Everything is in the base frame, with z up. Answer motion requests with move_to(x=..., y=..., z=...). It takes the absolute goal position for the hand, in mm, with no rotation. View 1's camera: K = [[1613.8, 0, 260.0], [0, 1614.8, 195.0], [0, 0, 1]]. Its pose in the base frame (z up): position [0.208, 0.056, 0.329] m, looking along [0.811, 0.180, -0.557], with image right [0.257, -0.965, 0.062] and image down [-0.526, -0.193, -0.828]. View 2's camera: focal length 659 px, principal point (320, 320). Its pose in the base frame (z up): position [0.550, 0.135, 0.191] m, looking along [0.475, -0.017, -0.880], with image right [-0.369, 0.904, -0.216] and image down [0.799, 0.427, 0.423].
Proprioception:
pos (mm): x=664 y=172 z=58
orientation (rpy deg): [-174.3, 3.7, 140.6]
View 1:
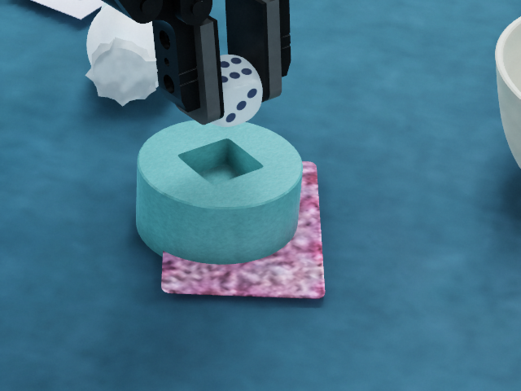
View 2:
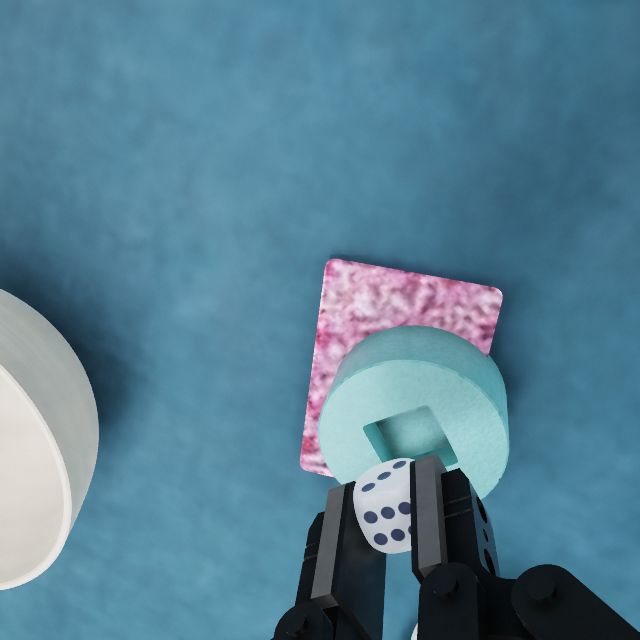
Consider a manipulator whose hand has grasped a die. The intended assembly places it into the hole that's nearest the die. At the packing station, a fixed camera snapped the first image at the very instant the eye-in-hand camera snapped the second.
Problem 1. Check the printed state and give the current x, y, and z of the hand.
x=664 y=172 z=58
